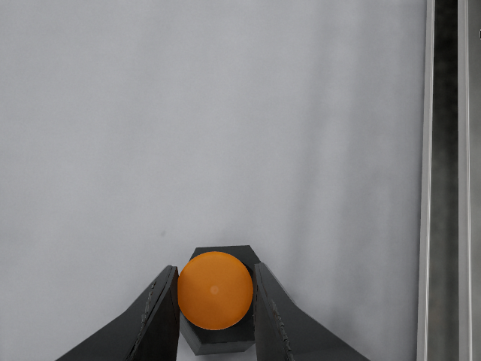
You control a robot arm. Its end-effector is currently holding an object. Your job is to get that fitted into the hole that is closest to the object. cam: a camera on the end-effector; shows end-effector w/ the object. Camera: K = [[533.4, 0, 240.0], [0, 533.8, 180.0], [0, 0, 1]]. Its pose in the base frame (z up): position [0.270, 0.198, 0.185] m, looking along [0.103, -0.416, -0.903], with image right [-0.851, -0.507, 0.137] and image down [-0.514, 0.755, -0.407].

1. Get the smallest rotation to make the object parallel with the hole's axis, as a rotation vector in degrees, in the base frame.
[13, -2, 0]
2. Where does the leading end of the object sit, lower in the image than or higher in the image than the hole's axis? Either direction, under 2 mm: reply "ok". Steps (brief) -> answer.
Lower end at (216, 291), hole at (226, 292)
Gap along the axis ≈ 14.6 mm
Pushed straight in, it lands at (211, 301)
Its miss has a component of 9.9 px toward the bottom of the picture
Scale that way ≈ 3.2 px/mm
Offset = 9.9 / 3.2 = 3.1 mm
Answer: lower
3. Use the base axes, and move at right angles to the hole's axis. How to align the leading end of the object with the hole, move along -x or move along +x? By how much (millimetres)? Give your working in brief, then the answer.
Move right ≈ 4.7 mm, along [-0.86, -0.51, 0.00]
Move toward the bottom of the picture ≈ -3.1 mm, along [-0.51, 0.86, 0.00]
x: 4.7 × -0.86 + -3.1 × -0.51 = -2.5 mm
Answer: -x, 2.5 mm
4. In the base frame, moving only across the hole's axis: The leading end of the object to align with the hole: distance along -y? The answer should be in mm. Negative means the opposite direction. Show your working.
Move right ≈ 4.7 mm, along [-0.86, -0.51, 0.00]
Move toward the bottom of the picture ≈ -3.1 mm, along [-0.51, 0.86, 0.00]
y: 4.7 × -0.51 + -3.1 × 0.86 = -5.1 mm
Answer: +5.1
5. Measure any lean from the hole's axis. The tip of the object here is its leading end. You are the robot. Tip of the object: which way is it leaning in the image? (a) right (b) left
a
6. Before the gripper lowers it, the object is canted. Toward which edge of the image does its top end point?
Left
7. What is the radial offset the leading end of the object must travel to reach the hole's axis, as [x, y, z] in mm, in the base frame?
[-2.4, -5.1, 0.0]
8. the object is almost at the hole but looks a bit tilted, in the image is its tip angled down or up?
its tip is angled up.
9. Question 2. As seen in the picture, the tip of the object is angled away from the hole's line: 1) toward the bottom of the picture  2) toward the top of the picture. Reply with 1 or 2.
2
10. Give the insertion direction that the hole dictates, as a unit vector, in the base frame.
[0.00, 0.00, -1.00]
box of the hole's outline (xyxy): [191, 258, 261, 327]
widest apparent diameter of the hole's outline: 70 px
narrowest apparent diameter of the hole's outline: 68 px
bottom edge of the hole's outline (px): (226, 327)
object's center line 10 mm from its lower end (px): (214, 289)
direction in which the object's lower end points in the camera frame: [0.00, 0.24, 0.97]
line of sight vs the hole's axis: 14 deg
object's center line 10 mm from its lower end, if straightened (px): (219, 283)
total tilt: 13 deg
